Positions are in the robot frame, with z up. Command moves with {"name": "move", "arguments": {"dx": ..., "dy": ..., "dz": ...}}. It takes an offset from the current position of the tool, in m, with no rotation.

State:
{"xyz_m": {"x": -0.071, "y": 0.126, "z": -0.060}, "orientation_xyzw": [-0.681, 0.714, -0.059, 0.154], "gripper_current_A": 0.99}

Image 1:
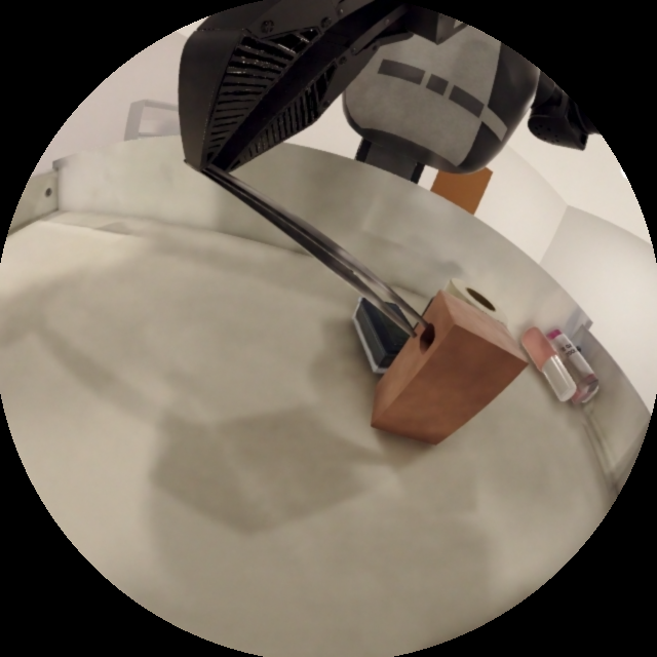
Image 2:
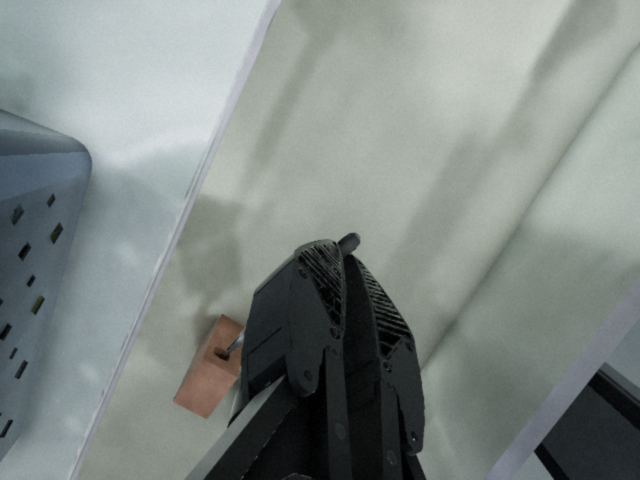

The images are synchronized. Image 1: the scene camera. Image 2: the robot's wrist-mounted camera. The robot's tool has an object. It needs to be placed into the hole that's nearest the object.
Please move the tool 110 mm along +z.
{"name": "move", "arguments": {"dx": 0.000, "dy": 0.000, "dz": 0.110}}
